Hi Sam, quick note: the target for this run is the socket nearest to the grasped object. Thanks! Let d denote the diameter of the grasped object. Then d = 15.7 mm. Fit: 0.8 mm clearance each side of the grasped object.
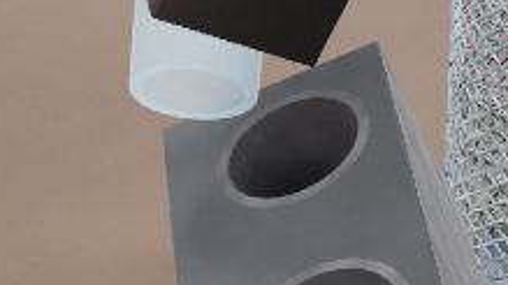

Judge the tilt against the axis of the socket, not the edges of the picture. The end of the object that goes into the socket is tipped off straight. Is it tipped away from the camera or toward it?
toward
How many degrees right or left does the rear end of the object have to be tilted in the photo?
32° left.
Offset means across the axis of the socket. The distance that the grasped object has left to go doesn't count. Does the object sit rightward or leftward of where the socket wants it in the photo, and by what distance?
Leftward, 7.1 mm
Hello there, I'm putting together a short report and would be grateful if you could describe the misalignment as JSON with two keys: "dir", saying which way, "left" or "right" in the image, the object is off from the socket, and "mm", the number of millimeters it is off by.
{"dir": "left", "mm": 7.1}
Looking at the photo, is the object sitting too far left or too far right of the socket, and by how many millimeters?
Too far left, 7.1 mm
